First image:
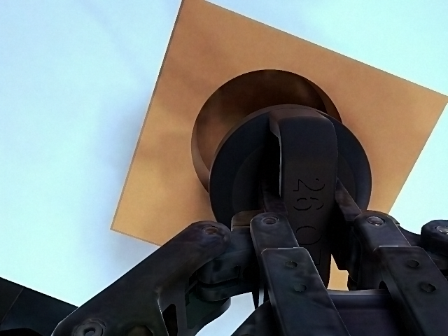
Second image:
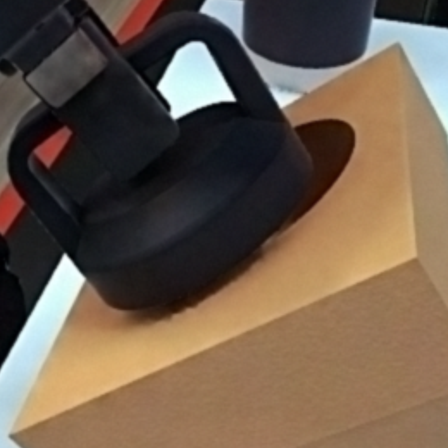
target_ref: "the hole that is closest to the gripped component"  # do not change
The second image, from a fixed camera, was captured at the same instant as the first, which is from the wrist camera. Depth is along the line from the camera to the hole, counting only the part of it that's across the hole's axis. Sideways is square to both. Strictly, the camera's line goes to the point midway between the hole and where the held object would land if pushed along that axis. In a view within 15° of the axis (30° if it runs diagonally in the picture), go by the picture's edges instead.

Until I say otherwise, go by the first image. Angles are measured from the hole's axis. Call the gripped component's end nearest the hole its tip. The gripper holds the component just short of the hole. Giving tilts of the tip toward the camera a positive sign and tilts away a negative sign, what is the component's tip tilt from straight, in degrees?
-2°
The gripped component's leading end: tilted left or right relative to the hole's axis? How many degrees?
2 deg left
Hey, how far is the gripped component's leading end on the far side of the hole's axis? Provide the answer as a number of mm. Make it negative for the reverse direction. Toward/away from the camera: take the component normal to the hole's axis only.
17.6
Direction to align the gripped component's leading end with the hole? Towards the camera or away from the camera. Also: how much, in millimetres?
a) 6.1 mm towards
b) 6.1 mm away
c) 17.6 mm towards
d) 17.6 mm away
c
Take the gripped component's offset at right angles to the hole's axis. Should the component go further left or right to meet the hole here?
left
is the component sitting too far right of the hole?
yes
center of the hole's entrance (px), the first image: [267, 148]
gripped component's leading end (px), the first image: [285, 180]
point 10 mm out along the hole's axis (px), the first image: [269, 153]
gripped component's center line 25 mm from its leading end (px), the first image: [294, 196]
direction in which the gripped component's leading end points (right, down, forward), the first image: [0.00, -0.25, 0.97]
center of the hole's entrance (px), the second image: [247, 196]
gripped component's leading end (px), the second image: [202, 223]
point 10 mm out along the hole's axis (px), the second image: [229, 171]
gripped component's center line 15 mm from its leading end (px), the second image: [175, 184]
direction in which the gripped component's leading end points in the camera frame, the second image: [0.51, 0.70, 0.49]
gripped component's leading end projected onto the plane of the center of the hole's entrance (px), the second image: [211, 234]
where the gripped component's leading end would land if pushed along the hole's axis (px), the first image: [284, 177]
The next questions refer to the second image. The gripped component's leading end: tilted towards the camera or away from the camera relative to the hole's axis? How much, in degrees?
1 deg away
